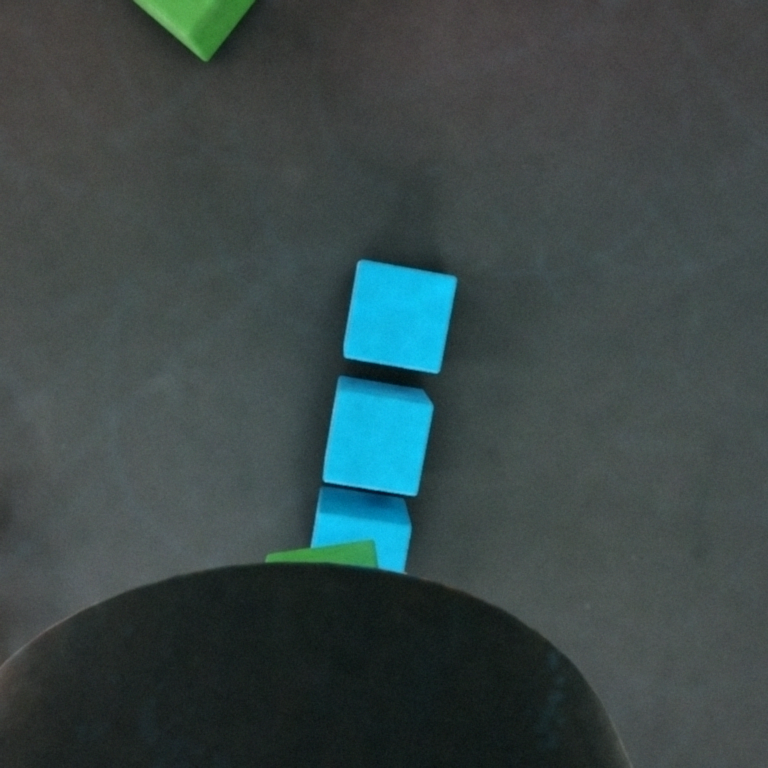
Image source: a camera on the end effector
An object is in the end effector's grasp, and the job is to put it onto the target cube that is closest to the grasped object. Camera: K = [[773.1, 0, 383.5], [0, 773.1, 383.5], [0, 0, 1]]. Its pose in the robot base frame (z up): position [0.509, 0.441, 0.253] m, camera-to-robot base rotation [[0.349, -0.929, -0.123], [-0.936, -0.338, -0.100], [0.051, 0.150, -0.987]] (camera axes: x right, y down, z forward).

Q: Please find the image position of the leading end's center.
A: (328, 596)
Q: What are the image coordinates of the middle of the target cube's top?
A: (357, 563)
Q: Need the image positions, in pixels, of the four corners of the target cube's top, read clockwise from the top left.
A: (318, 511), (412, 525), (396, 614), (303, 601)
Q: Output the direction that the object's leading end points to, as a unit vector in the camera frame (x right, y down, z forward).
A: [-0.05, -0.13, 0.99]
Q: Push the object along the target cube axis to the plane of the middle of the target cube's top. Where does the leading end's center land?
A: (330, 556)
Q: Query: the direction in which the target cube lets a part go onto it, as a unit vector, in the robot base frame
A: [0.00, 0.00, -1.00]
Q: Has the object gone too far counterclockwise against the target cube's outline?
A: Yes
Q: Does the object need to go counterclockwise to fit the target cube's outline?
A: No
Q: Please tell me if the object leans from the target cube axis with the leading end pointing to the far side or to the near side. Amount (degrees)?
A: 1° to the far side
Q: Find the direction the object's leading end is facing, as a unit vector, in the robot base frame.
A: [-0.02, 0.00, -1.00]
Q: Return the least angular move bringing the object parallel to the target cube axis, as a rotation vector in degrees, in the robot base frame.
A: [0, -1, 0]
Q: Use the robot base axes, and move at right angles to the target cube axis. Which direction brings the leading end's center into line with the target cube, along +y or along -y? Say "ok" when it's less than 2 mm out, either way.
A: -y
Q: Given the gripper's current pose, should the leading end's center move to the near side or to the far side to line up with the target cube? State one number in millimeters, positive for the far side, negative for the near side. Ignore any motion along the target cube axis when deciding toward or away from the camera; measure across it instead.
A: 2.6
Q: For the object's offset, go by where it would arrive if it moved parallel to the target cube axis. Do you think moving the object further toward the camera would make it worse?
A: Yes
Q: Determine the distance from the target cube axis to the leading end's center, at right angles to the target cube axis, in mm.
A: 9.1
